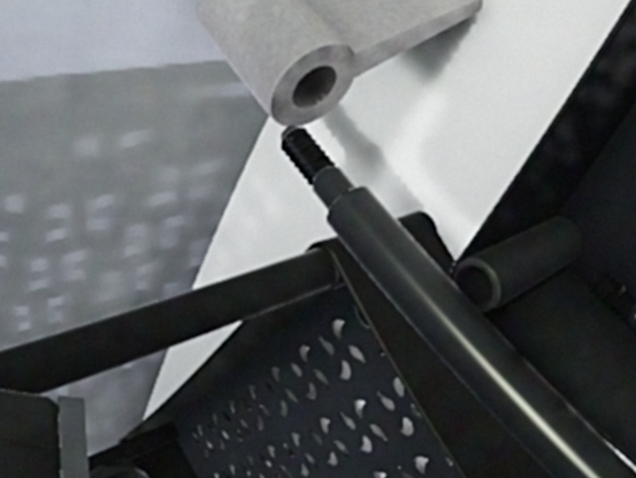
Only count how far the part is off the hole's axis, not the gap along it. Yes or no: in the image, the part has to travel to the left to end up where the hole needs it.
No
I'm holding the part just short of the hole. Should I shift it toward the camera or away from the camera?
I should shift it away from the camera.
